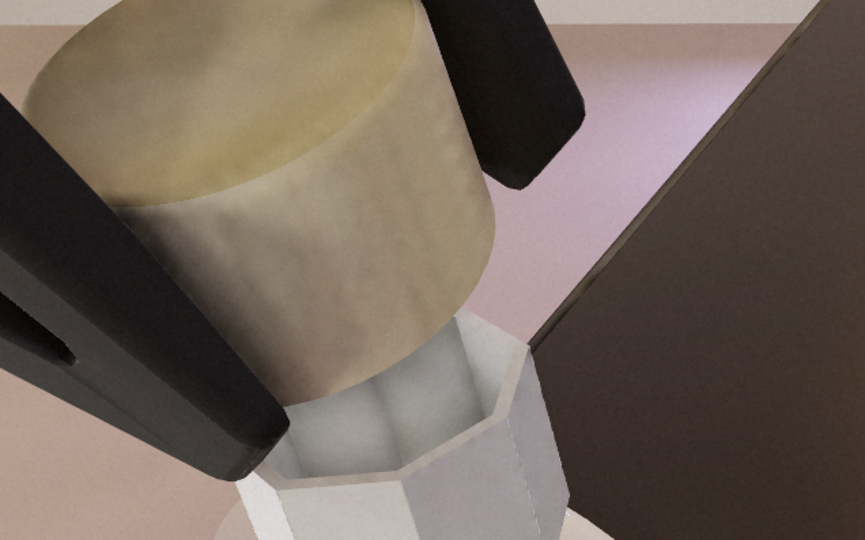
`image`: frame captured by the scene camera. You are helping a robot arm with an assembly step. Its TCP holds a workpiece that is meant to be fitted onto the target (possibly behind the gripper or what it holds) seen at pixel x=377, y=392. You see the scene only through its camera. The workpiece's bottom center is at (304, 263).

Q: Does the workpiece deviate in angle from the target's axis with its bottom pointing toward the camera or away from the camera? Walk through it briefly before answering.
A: If it were straight, the workpiece would be seen about 64° from end-on
It's seen about 54° from end-on
Its top leans 64 - 54 = 10° toward the camera, so its bottom points away from the camera
Answer: Away
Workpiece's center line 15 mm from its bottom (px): (238, 123)
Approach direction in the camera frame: [0.20, 0.81, 0.55]
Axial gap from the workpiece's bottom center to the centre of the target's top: 14.1 mm
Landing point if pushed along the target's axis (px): (351, 398)
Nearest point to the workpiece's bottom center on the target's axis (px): (331, 257)
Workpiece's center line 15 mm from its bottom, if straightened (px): (248, 104)
